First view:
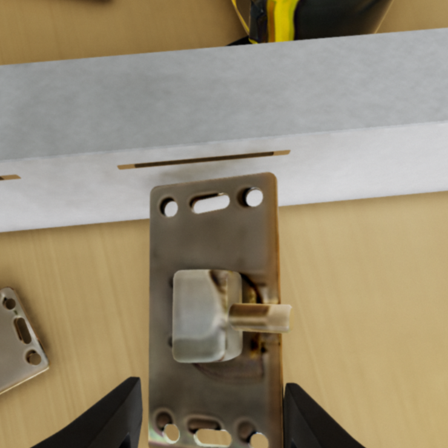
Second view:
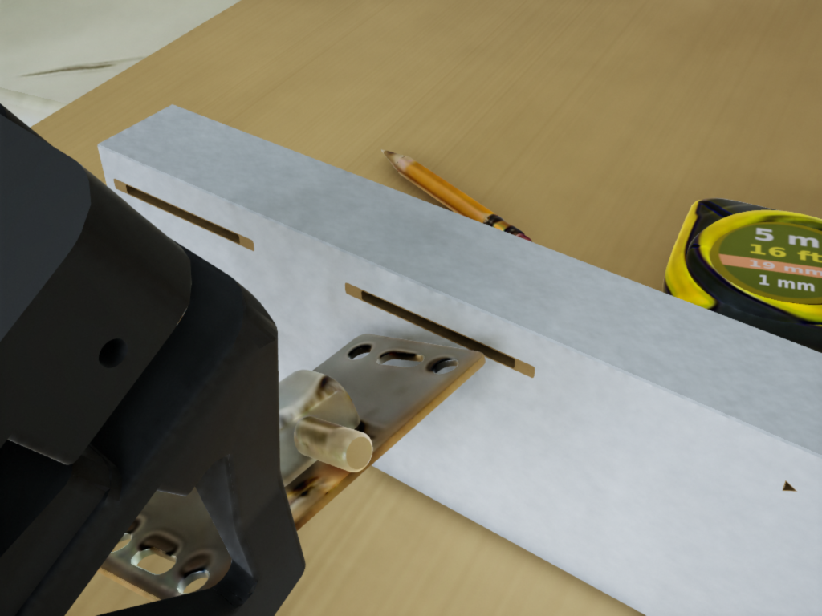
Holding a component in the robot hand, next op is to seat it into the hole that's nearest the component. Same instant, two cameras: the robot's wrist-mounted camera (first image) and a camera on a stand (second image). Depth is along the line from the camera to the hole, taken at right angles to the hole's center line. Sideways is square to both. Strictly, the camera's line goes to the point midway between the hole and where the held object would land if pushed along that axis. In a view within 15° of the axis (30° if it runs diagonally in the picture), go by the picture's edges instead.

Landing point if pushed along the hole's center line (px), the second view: (438, 329)
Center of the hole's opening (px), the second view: (434, 327)

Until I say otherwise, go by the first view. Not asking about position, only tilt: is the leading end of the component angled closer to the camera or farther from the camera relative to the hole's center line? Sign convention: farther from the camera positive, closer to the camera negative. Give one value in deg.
-1.3
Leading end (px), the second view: (422, 343)

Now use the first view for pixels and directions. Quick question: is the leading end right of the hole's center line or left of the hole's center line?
Right
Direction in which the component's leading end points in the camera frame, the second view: [0.65, -0.50, 0.57]

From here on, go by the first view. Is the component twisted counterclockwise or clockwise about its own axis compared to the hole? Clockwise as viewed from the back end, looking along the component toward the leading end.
Counterclockwise
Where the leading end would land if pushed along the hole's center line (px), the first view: (207, 159)

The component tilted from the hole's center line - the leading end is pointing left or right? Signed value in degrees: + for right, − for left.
4.8

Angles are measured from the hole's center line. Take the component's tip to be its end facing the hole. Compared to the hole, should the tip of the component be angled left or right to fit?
Left.

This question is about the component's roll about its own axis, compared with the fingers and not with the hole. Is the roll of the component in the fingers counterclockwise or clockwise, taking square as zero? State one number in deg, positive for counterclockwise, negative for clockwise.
21.8
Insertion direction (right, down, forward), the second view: [0.58, -0.52, 0.63]
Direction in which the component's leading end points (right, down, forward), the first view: [-0.01, -1.00, 0.09]
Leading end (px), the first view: (209, 178)
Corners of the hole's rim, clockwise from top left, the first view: (133, 164), (274, 151), (272, 155), (135, 167)
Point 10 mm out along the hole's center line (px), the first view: (207, 193)
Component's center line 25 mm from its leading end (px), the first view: (210, 266)
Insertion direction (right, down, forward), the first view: [-0.10, -0.99, 0.11]
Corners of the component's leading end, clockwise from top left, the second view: (362, 332), (488, 349), (490, 357), (365, 338)
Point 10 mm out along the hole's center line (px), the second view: (407, 353)
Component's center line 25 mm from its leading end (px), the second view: (341, 410)
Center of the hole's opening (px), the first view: (204, 159)
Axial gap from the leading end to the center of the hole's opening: 5.7 mm

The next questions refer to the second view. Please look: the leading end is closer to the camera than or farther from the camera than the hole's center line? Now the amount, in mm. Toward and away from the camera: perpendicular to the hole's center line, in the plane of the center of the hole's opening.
0.4 mm closer

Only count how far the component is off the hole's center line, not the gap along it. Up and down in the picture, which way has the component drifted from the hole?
Down
